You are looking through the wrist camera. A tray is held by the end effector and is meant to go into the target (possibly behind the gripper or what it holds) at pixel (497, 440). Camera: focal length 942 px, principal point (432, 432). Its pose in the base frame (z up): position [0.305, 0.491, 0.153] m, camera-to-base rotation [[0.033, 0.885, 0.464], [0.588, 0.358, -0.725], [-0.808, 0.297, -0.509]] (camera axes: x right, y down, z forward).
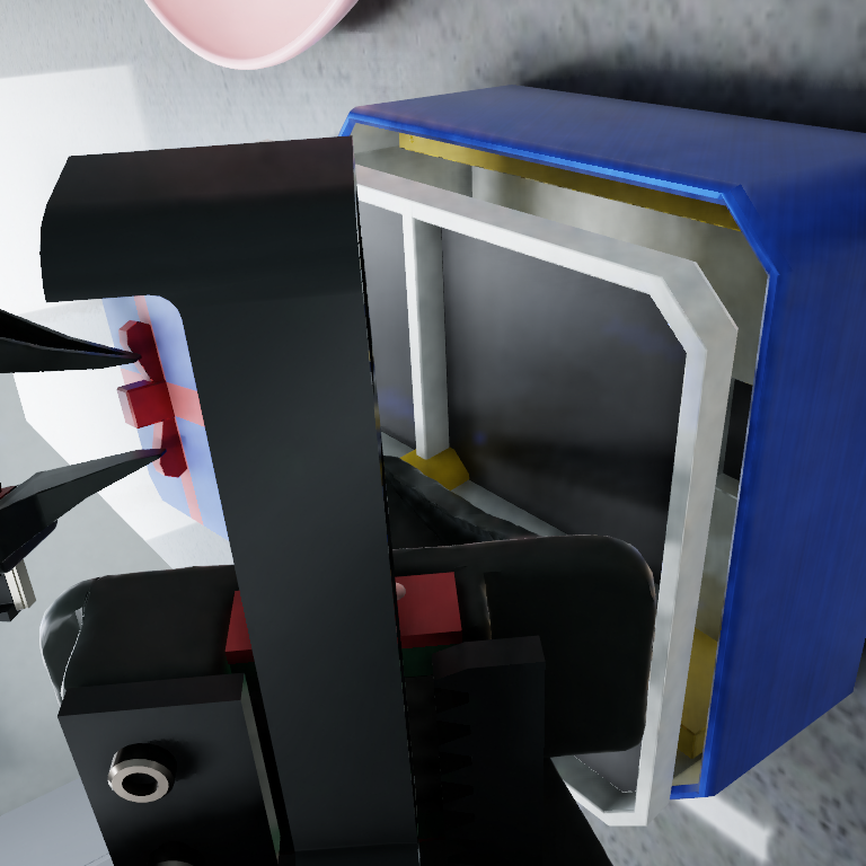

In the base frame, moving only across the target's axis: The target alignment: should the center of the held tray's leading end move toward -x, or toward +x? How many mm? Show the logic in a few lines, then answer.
Move toward the bottom of the picture ≈ -1.7 mm, along [0.82, 0.57, 0.00]
Move further from the camera ≈ 1.0 mm, along [0.57, -0.82, 0.00]
x: -1.7 × 0.82 + 1.0 × 0.57 = -0.8 mm
Answer: 0.8 mm -x

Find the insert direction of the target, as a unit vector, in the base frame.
[0.00, 0.00, -1.00]

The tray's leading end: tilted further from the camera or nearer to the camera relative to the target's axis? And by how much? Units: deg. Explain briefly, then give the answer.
Leading end at (456, 466)
10 mm back along its center line: (418, 488)
If it were straight, that would be at (414, 482)
The difference has a component of 1.7 px nearer to the camera
At about 2.54 px/mm, that's 1.7 / 2.54 = 0.7 mm
Its tail end leans asin(0.7 / 10) = 4° that way, so its leading end points further from the camera
Answer: 4 deg further

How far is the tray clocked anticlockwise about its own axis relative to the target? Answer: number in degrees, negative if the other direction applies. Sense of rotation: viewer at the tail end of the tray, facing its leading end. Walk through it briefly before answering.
Across its leading end, its midline runs from (447, 186) to (463, 668)
Matched to the target, that would run from (434, 183) to (472, 675)
So it's rolled about 3° clockwise
Answer: -3

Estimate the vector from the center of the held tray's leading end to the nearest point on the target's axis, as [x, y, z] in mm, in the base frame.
[-0.8, -1.8, 0.0]

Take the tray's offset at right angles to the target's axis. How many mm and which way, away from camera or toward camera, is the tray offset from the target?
1.0 mm toward the camera.

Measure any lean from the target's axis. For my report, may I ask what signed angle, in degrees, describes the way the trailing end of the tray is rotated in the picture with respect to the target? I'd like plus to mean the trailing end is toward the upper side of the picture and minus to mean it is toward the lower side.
-7°

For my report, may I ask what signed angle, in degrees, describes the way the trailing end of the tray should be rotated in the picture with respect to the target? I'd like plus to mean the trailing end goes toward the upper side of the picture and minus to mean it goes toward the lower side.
+7°
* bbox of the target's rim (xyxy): [330, 114, 776, 822]
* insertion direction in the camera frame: [0.81, -0.30, 0.51]
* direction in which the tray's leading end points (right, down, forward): [0.72, -0.39, 0.57]
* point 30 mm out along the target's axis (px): (372, 489)
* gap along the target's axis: 11.8 mm
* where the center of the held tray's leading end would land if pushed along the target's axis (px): (503, 447)
